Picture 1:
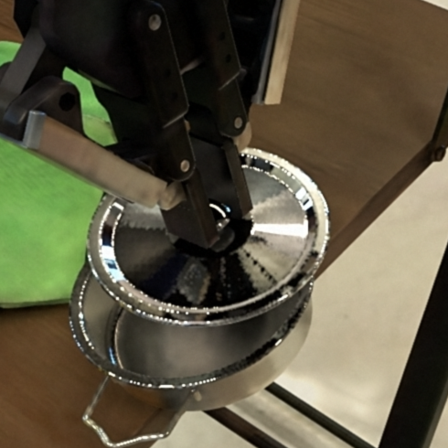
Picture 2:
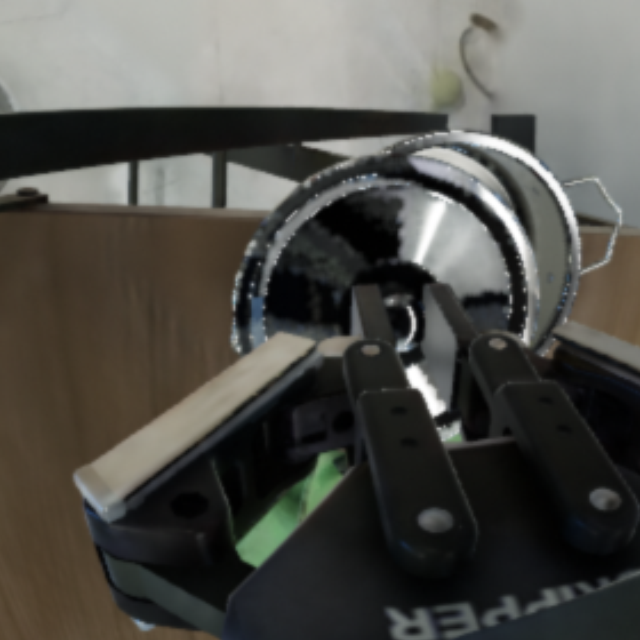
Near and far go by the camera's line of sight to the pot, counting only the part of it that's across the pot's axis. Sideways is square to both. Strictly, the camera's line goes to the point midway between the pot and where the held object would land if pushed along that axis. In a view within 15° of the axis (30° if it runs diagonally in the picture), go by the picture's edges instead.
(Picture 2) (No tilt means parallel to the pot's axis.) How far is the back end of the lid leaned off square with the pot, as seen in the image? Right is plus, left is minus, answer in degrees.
-3°
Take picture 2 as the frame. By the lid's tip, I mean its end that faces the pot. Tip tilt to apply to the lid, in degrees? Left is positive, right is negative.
+3°
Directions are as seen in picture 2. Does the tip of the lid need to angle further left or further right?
Further left
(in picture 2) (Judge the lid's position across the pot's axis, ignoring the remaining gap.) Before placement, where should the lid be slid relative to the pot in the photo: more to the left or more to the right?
It should be slid more to the right.
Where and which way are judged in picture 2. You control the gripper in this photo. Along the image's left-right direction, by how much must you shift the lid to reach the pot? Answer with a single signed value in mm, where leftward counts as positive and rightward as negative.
-22.0 mm
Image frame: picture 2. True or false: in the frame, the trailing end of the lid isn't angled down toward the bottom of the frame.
True
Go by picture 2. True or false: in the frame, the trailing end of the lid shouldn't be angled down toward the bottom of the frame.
False
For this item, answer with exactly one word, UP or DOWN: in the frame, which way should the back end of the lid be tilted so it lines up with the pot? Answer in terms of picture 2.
DOWN
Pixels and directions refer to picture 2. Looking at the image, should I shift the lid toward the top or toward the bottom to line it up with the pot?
Shift it toward the top of the image.
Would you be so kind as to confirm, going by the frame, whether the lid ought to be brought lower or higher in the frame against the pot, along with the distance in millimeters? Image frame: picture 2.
Higher, 6.9 mm
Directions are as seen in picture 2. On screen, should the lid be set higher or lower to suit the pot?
higher
